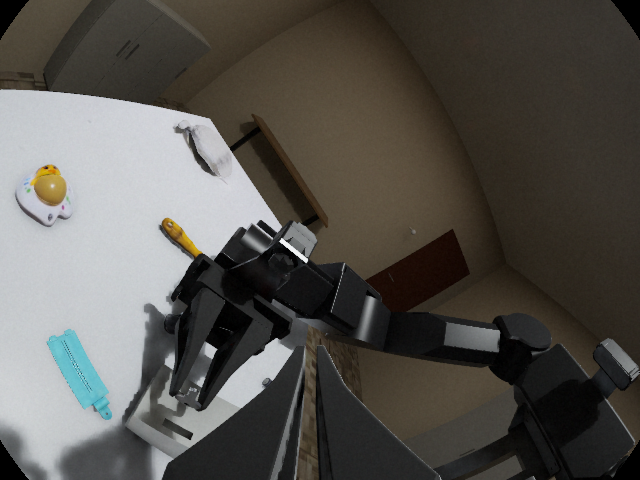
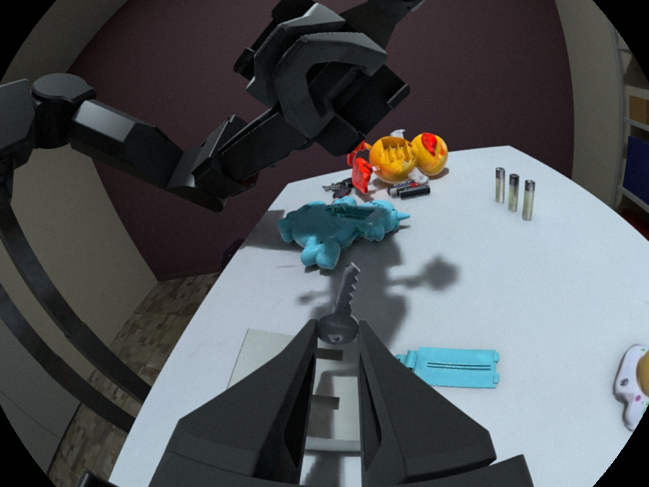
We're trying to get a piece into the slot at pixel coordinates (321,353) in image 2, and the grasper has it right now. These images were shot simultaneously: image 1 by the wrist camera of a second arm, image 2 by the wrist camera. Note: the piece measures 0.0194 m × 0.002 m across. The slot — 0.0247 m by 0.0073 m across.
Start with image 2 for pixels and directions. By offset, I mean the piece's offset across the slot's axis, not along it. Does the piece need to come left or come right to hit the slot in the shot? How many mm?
Left, 5.2 mm
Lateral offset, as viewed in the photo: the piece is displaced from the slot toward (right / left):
Right
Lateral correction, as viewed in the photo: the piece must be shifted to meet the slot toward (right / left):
Left
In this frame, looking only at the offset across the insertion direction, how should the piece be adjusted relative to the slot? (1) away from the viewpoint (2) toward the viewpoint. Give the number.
1
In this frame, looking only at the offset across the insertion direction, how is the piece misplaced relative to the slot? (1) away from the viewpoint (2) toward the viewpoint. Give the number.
2
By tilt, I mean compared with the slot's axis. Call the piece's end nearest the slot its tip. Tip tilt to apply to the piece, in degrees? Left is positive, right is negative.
-5.7°
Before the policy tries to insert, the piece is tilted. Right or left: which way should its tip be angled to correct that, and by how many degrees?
Right, 5.7 degrees
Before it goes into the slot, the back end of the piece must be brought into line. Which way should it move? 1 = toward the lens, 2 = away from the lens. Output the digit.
1
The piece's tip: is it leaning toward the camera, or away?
toward
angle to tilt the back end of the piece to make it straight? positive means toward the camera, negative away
+14.0°
